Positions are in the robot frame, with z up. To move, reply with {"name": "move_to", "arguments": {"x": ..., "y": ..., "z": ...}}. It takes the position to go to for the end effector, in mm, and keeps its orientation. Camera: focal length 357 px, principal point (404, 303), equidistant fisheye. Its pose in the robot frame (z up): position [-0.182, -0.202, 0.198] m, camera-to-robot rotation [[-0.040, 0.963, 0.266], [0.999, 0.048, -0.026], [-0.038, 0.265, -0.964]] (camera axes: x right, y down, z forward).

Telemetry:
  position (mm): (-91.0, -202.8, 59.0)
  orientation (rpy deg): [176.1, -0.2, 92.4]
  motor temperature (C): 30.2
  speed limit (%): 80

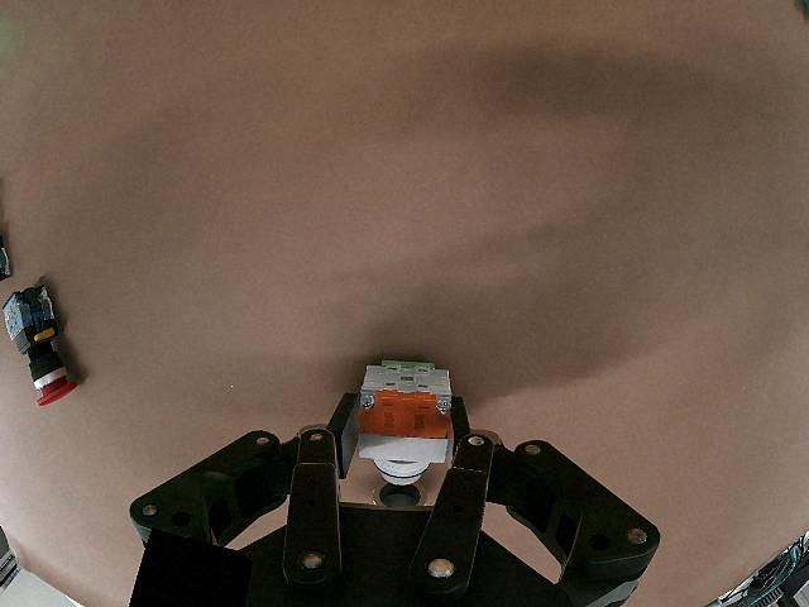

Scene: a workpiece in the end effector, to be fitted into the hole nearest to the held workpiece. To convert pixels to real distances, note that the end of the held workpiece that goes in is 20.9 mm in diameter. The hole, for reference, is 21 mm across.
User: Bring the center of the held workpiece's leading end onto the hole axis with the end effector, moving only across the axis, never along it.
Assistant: {"name": "move_to", "arguments": {"x": -91.0, "y": -202.8, "z": 60.8}}
